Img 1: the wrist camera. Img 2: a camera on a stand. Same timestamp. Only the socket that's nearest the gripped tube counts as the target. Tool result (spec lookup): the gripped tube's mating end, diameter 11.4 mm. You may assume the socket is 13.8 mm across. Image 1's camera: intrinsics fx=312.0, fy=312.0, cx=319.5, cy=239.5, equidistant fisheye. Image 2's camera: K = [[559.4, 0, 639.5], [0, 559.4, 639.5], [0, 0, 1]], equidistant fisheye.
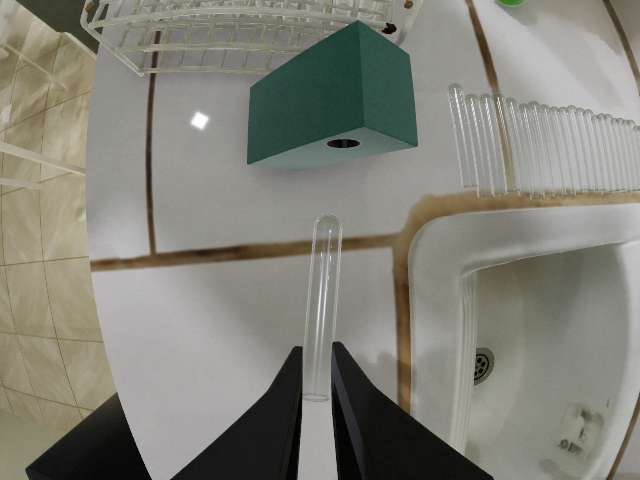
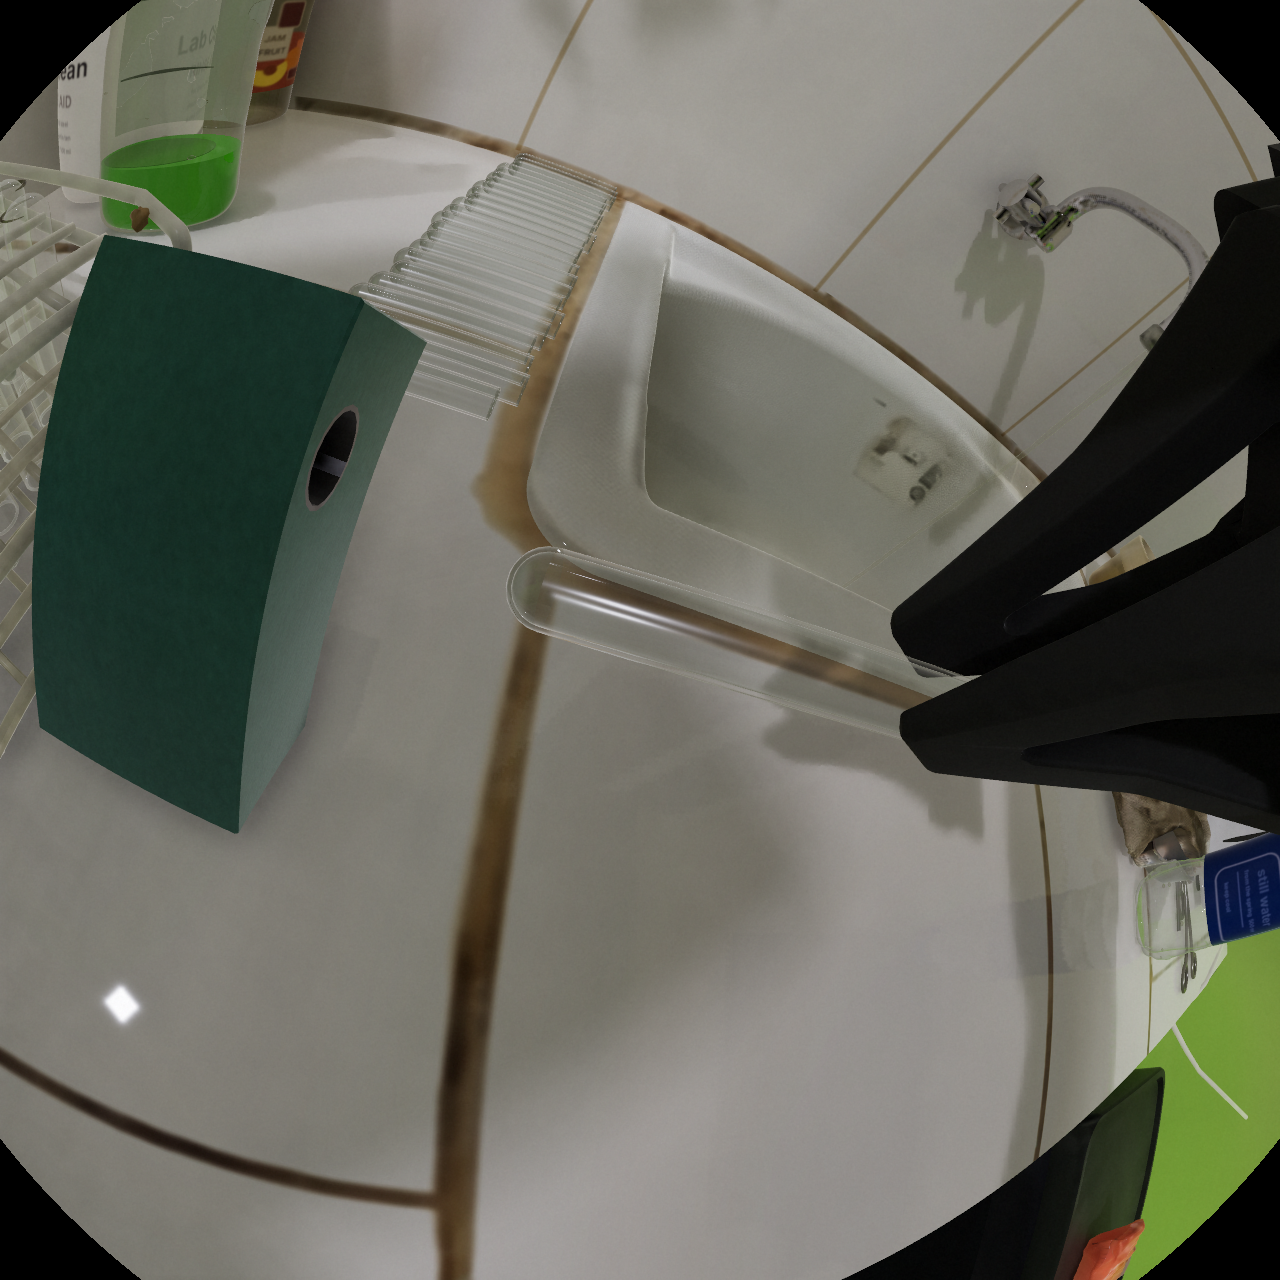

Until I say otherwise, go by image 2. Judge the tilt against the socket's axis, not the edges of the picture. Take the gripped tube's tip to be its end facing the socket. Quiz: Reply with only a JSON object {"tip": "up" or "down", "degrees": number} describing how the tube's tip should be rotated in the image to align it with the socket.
{"tip": "up", "degrees": 6}

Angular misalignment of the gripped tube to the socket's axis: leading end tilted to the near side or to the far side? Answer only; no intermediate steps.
Far side

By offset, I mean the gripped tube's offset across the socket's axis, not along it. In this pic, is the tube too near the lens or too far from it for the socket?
Too near

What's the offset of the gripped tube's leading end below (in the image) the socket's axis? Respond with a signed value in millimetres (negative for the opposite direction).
+6.1
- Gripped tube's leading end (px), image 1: [329, 214]
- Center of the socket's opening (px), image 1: [343, 143]
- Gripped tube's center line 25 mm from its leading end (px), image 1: [324, 275]
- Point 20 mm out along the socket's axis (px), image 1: [344, 191]
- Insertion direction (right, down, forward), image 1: [-0.01, -1.00, -0.03]
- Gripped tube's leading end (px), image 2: [509, 577]
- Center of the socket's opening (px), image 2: [333, 458]
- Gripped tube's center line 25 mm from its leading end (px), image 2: [692, 632]
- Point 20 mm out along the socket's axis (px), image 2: [464, 509]
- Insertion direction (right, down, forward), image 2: [-0.89, -0.35, -0.30]
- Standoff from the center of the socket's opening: 29.1 mm
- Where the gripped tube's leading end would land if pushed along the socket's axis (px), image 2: [311, 499]
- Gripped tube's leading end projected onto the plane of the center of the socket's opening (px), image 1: [328, 144]
